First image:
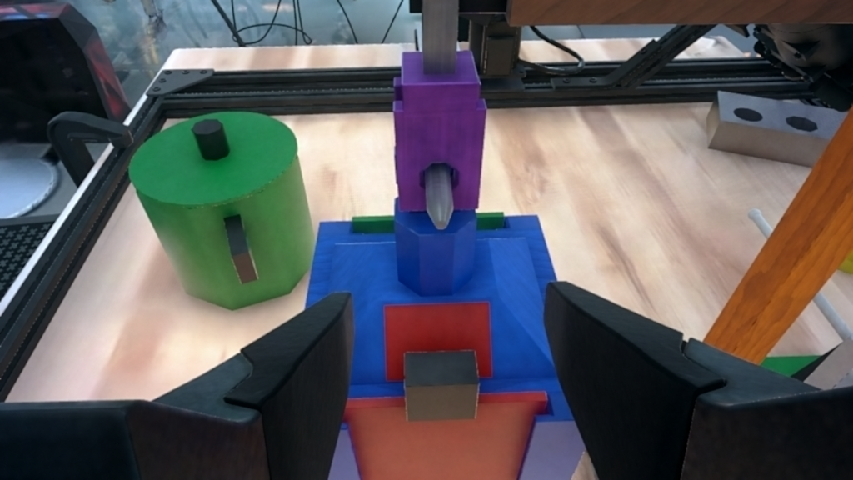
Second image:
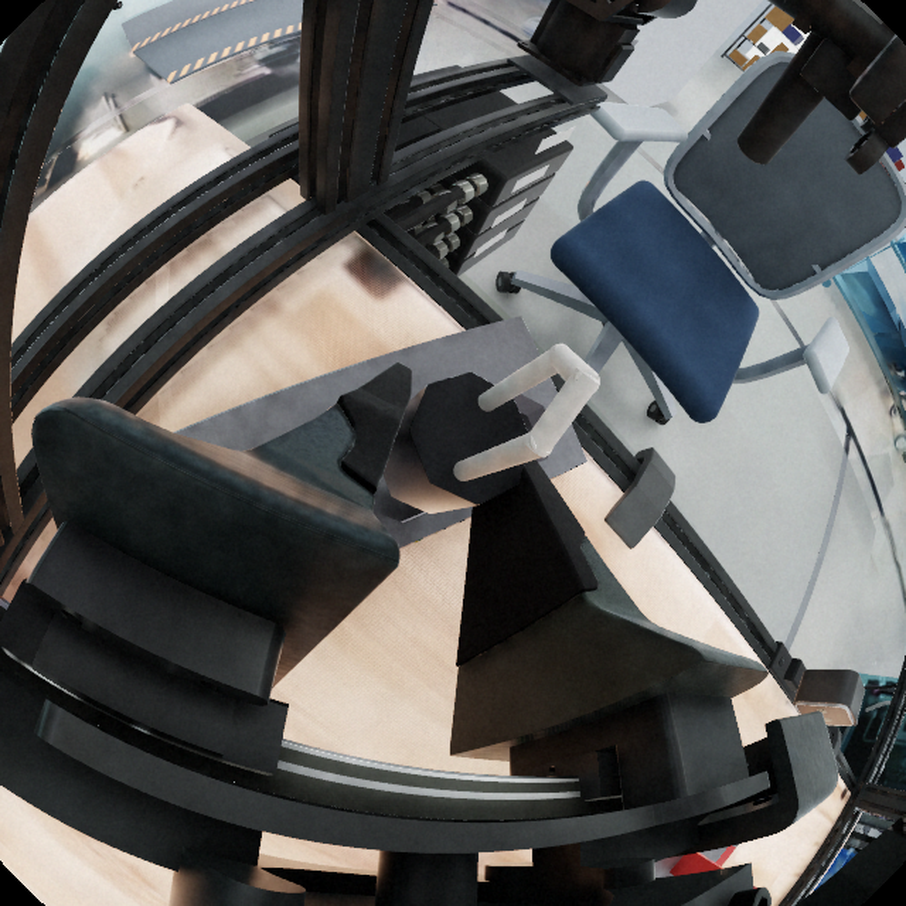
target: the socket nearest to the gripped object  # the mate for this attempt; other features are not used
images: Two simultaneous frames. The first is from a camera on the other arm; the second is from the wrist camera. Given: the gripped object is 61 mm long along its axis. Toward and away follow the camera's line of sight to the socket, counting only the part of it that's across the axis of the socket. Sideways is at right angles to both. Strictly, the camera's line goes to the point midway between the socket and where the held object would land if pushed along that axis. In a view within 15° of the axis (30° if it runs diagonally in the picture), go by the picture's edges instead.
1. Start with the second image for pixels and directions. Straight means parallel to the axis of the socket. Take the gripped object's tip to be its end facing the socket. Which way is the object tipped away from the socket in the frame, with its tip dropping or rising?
dropping

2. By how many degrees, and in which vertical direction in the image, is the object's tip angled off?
2° down

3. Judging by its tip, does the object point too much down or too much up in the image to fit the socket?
down

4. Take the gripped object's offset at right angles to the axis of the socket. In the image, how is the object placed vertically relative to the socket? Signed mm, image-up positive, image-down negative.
+1.1 mm

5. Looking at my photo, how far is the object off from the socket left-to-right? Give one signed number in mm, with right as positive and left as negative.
+1.7 mm

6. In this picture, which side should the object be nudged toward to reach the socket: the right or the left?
It should be nudged toward the left.

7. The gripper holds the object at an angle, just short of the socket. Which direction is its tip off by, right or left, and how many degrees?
Left, 9 degrees

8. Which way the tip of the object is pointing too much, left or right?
It points too much to the left.
